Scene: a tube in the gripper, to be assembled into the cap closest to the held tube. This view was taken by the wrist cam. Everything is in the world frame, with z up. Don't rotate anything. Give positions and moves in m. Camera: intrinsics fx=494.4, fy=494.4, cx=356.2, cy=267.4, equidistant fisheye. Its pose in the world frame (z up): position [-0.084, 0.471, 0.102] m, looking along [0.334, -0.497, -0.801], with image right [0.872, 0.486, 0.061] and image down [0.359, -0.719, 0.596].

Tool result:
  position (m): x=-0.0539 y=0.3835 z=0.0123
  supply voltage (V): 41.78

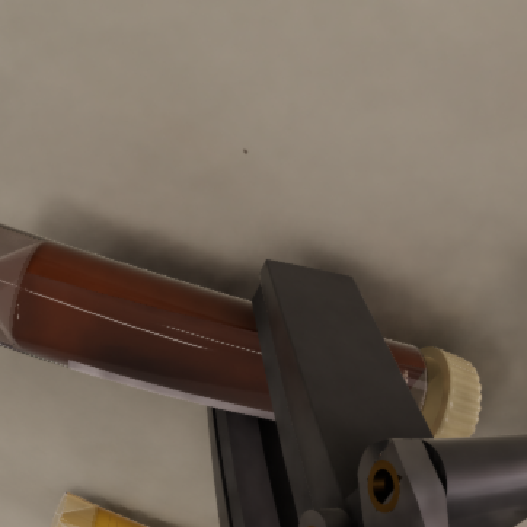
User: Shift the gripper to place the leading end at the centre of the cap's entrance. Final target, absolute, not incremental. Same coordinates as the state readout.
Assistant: x=-0.0490 y=0.3825 z=0.0140
